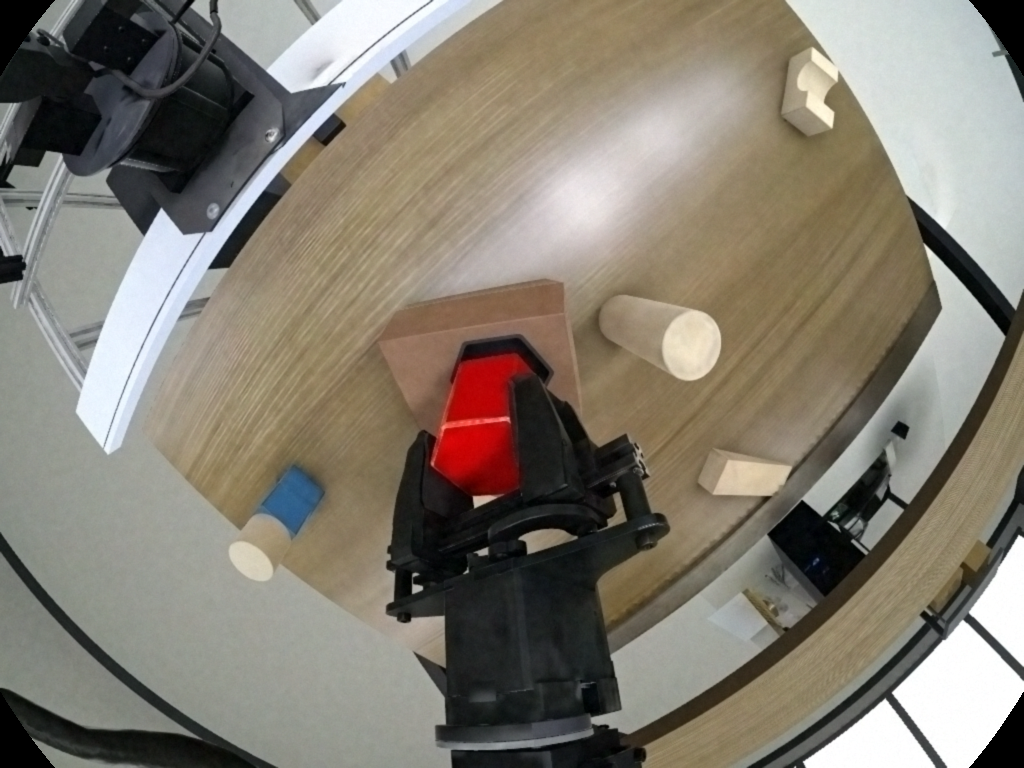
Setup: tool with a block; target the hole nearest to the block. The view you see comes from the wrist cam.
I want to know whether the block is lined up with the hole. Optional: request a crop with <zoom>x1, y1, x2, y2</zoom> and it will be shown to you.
<zoom>340, 260, 580, 500</zoom>
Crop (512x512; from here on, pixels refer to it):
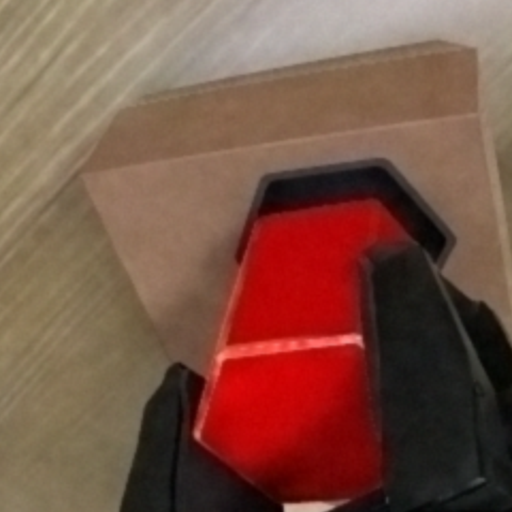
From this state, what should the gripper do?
Swing the block's tail end 5° farther from the camera, pivoting on its leading end. Shift the block 2 mm farther from the camera. Then push it straight in.
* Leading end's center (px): (336, 285)
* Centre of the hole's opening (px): (343, 249)
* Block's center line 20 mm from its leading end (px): (325, 351)
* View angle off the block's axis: 37°
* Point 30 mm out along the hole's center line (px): (324, 350)
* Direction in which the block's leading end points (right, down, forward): [0.07, -0.57, 0.82]
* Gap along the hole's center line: 14 mm
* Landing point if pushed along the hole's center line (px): (344, 240)
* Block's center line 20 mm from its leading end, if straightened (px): (322, 358)
